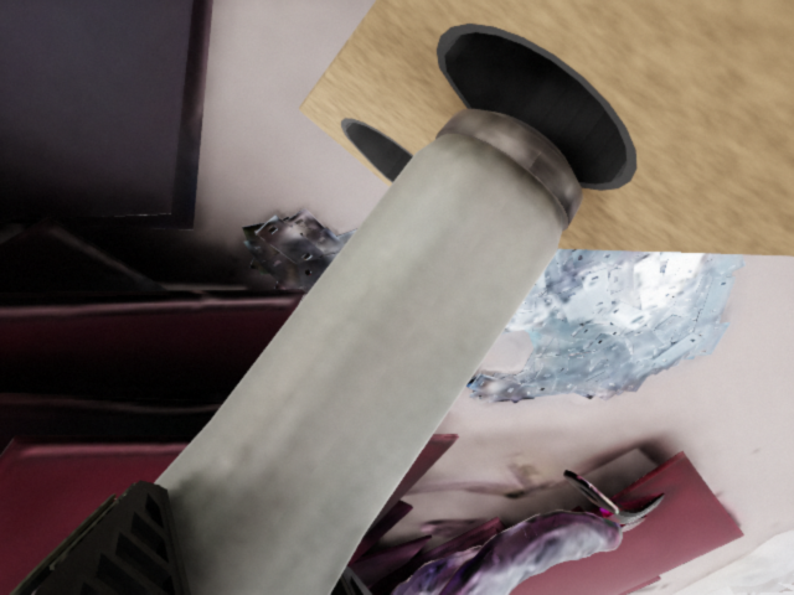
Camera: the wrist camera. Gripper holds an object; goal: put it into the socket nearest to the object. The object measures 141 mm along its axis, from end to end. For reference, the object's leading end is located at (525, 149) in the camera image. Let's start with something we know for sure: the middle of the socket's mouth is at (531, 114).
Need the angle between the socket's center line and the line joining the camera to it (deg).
66°
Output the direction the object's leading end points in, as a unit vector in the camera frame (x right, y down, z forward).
[0.59, -0.80, 0.10]
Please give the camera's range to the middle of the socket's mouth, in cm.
9.7 cm
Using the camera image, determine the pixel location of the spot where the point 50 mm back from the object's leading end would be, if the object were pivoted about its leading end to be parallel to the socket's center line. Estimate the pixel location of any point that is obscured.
(319, 422)
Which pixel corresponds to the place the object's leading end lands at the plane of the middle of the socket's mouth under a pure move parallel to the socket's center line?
(528, 144)
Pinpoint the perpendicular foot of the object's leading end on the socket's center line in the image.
(527, 120)
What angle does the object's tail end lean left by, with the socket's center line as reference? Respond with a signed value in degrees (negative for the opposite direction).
-1
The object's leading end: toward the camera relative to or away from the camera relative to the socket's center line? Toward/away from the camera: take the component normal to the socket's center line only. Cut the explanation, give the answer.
away
